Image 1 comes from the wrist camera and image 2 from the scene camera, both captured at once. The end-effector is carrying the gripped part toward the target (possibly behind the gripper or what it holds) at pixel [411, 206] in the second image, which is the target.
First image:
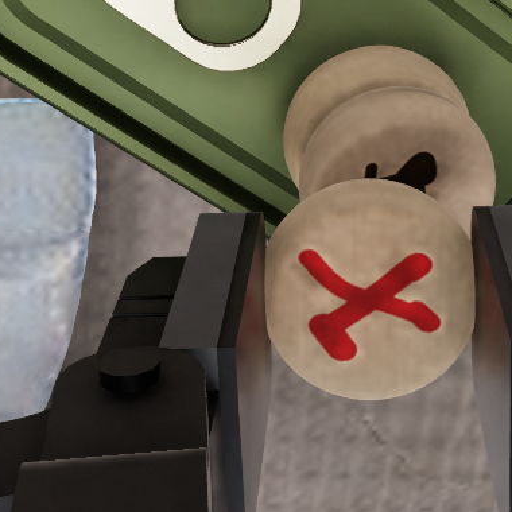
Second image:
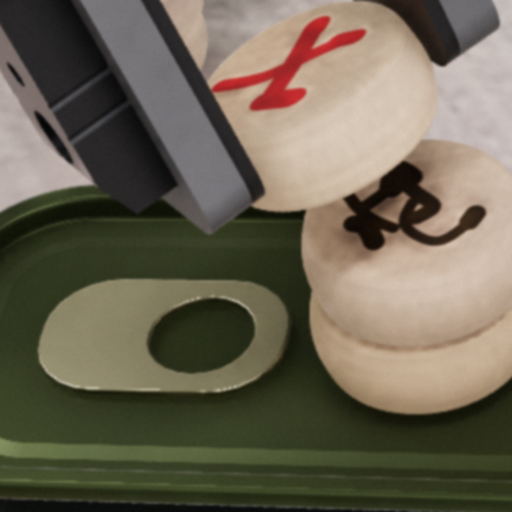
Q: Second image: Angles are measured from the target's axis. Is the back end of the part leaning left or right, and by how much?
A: Left, 15°
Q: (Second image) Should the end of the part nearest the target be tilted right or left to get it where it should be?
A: left
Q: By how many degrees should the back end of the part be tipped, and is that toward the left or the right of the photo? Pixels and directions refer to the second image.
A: 15°, toward the right.
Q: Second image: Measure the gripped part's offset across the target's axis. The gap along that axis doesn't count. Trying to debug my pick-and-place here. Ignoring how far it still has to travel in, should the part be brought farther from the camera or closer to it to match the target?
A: Farther
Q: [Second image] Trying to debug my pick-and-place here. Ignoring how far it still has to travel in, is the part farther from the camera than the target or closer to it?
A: Closer
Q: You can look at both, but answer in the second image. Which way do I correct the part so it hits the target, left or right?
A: right
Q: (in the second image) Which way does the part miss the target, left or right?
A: left
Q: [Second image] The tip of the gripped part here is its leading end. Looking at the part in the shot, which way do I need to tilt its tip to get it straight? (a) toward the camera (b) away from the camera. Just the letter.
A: b
